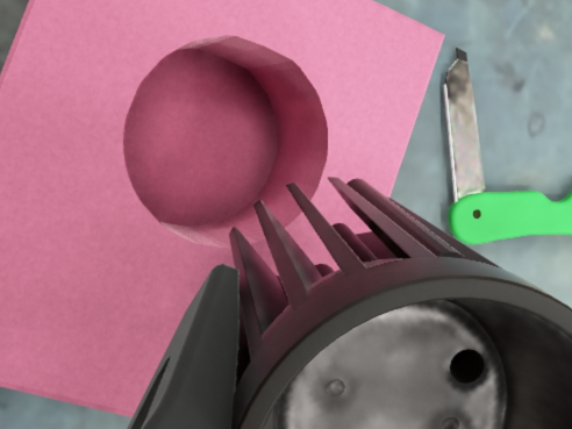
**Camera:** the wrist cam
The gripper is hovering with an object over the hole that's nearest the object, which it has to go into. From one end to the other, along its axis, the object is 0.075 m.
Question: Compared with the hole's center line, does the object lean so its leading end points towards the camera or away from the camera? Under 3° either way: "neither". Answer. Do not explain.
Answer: away
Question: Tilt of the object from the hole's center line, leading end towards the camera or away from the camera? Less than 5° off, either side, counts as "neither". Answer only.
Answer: away
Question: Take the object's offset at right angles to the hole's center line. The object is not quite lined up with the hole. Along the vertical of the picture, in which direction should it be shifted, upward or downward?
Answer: Upward
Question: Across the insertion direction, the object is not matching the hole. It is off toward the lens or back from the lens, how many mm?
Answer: Back from the lens, 22 mm.
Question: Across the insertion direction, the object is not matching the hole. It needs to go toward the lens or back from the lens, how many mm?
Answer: Toward the lens, 22 mm.
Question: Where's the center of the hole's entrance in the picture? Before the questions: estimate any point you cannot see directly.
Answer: (230, 142)
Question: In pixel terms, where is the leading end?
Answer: (320, 278)
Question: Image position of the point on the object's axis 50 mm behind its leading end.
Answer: (384, 388)
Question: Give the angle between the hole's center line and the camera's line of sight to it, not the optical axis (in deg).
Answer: 16°
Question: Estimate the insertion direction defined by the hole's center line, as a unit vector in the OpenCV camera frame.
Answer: [-0.35, -0.04, 0.94]
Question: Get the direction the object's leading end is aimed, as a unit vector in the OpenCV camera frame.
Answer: [-0.15, -0.15, 0.98]
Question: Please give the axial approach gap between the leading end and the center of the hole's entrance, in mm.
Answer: 20 mm
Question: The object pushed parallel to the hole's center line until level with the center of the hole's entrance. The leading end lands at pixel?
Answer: (286, 261)
